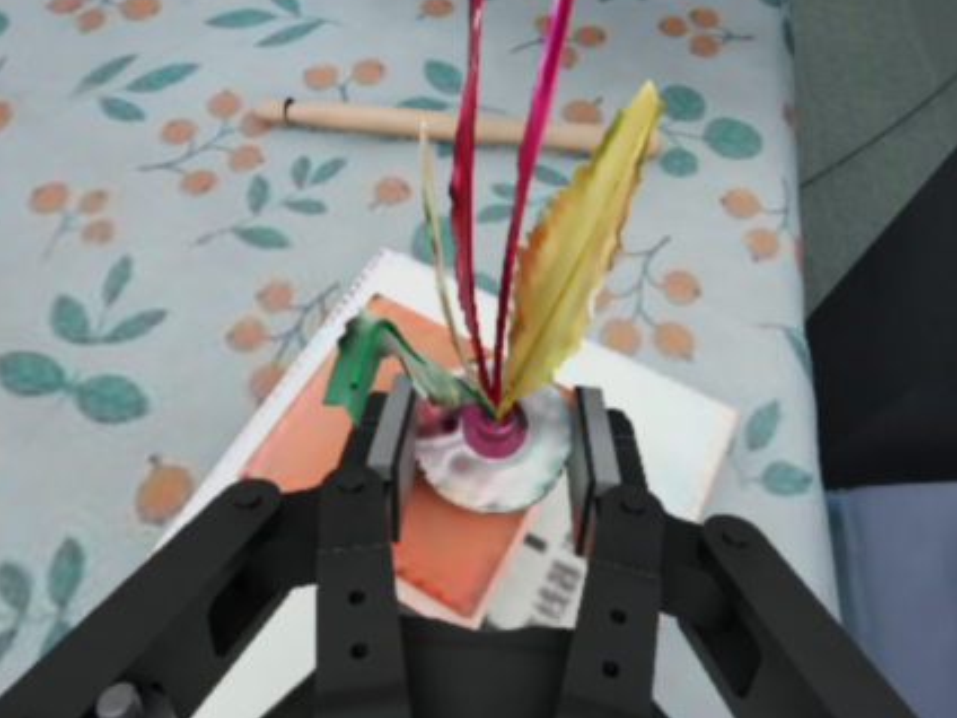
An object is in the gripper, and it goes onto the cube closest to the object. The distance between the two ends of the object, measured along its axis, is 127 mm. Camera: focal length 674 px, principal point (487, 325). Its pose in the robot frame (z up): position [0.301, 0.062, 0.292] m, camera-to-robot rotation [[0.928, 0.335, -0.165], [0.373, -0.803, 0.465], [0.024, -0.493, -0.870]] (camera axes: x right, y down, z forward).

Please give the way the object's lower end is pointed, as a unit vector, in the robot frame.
[-0.02, 0.04, -1.00]
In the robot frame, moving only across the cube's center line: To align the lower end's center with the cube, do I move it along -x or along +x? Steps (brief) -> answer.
Move right ≈ -21.4 mm, along [0.90, 0.44, 0.00]
Move farther from the camera ≈ 5.4 mm, along [-0.44, 0.90, 0.00]
x: -21.4 × 0.9 + 5.4 × -0.44 = -21.6 mm
Answer: -x
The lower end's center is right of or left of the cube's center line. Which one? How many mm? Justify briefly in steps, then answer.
Lower end at (496, 440), cube at (416, 434)
Gap along the axis ≈ 6.3 mm
Pushed straight on, it lands at (495, 448)
Its miss has a component of 77.7 px right
Scale that way ≈ 3.63 px/mm
Offset = 77.7 / 3.63 = 21.4 mm
Answer: right, 21.4 mm
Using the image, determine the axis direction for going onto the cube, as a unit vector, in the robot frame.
[0.00, 0.00, -1.00]
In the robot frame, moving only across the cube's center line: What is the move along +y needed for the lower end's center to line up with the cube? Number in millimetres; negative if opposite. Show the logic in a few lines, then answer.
Move right ≈ -21.4 mm, along [0.90, 0.44, 0.00]
Move farther from the camera ≈ 5.4 mm, along [-0.44, 0.90, 0.00]
y: -21.4 × 0.44 + 5.4 × 0.9 = -4.6 mm
Answer: -4.6
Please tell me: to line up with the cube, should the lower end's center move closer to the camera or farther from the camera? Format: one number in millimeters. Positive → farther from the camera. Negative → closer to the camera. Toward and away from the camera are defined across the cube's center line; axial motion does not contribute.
5.4
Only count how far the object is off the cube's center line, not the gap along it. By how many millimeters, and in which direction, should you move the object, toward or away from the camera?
5.4 mm away from the camera
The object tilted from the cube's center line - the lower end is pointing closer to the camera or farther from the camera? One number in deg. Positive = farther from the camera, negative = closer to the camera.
2
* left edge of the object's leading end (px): (422, 444)
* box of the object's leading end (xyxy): [423, 372, 568, 515]
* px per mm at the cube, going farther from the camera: 3.4
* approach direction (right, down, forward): [-0.02, 0.49, 0.87]
